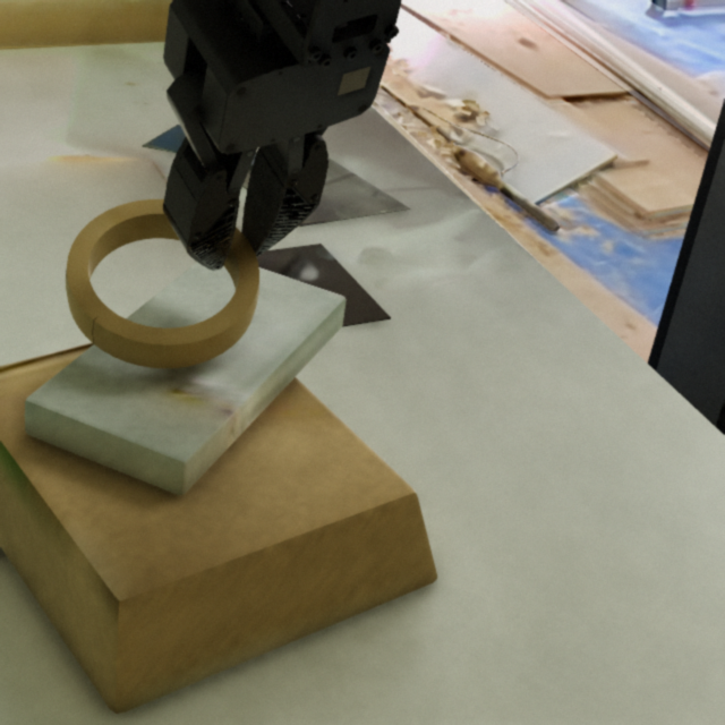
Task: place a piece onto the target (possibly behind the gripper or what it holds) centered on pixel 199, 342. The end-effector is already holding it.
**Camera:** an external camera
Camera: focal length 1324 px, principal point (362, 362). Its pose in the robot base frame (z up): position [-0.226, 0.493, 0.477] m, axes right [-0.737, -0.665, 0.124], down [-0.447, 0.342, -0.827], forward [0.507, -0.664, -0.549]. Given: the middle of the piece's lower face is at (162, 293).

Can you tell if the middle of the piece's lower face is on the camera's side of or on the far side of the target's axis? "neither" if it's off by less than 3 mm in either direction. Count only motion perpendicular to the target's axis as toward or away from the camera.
far side
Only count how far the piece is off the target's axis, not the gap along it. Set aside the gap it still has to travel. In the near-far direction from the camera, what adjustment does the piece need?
Move it nearer the camera.
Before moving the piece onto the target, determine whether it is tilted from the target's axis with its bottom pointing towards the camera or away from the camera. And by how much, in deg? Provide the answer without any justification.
away, 19°
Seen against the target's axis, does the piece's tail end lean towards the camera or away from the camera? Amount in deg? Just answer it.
towards, 19°
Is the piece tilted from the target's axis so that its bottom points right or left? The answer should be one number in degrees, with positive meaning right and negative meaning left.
-1
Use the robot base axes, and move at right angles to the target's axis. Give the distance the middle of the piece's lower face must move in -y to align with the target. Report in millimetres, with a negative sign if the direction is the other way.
8.9
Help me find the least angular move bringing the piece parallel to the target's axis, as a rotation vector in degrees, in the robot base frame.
[12, 15, 0]
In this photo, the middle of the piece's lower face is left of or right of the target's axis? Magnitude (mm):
left, 20.1 mm
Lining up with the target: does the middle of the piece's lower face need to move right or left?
right
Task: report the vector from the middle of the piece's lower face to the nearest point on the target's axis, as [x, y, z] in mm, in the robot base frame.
[-19.9, -8.9, 0.0]
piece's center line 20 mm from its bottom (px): (164, 268)
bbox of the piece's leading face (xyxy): [67, 224, 255, 369]
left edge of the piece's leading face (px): (67, 286)
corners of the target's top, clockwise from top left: (23, 398), (210, 248), (347, 295), (184, 461)
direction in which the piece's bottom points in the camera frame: [-0.16, 0.60, 0.79]
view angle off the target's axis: 57°
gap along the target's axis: 23.1 mm
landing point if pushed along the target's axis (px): (161, 331)
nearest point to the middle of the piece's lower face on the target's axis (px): (201, 304)
